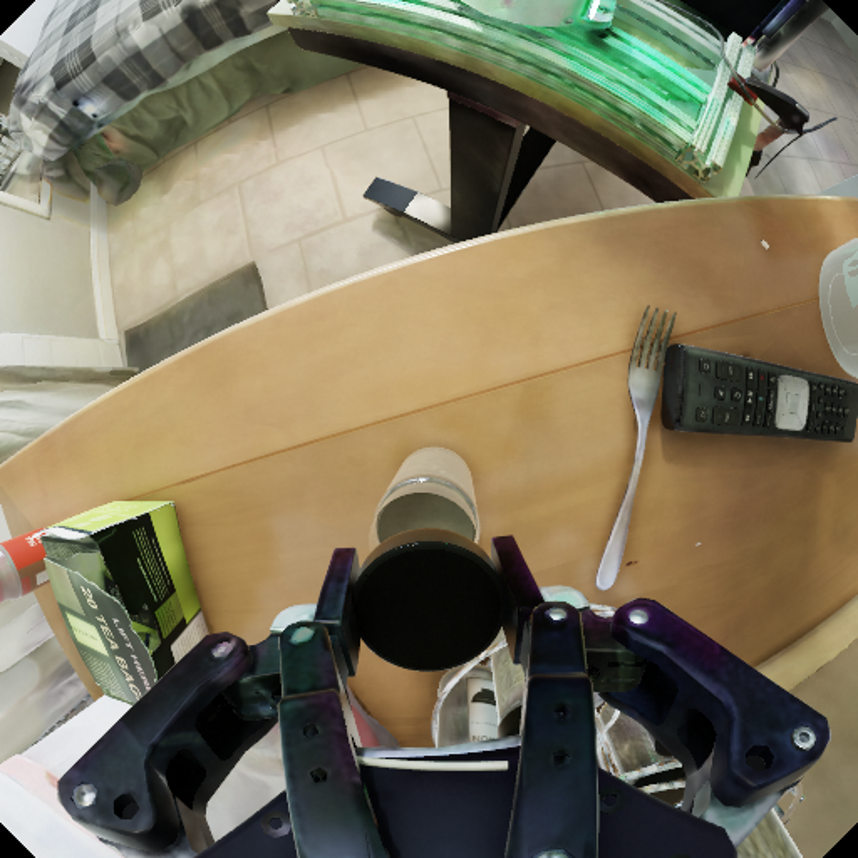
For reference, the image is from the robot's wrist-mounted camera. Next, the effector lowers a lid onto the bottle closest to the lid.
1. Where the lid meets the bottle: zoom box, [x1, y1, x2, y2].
[270, 400, 550, 680]
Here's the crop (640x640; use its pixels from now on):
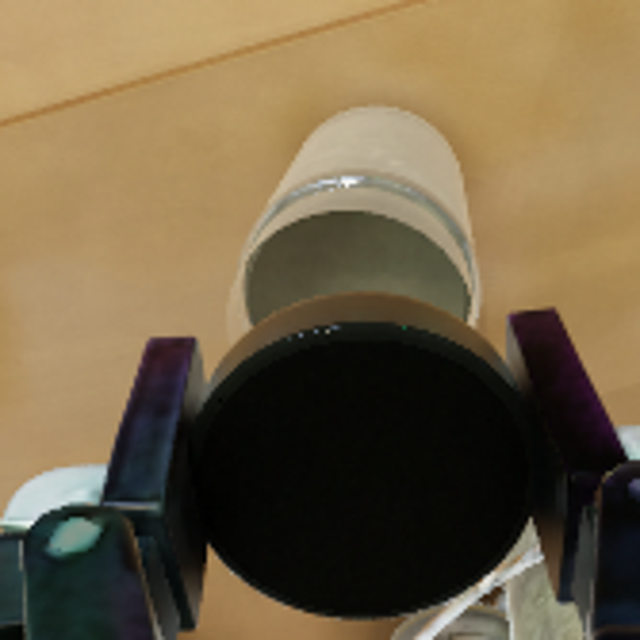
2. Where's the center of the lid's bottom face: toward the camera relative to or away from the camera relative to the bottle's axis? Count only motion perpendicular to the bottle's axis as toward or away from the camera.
Away
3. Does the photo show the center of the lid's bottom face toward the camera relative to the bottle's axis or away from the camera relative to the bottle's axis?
Away
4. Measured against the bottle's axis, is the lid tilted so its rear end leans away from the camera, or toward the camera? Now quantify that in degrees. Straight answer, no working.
Toward, 3 degrees
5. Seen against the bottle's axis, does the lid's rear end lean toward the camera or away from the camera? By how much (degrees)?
Toward, 3 degrees
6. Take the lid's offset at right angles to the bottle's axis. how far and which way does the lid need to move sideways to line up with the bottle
4.3 mm left
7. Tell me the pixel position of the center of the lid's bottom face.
(362, 443)
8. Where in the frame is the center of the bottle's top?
(355, 302)
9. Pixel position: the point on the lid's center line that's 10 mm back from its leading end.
(363, 479)
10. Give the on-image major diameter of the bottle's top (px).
217 px
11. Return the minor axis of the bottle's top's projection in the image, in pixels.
198 px
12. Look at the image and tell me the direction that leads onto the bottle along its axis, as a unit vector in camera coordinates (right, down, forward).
[0.06, -0.12, 0.99]
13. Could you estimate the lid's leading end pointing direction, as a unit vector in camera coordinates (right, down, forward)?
[-0.02, -0.08, 1.00]
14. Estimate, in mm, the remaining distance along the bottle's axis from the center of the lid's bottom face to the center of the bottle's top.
34.8 mm
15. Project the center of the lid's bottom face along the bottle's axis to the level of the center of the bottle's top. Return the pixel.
(374, 341)
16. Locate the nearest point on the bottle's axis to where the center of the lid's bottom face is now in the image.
(337, 395)
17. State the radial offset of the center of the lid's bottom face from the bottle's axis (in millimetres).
8.1 mm
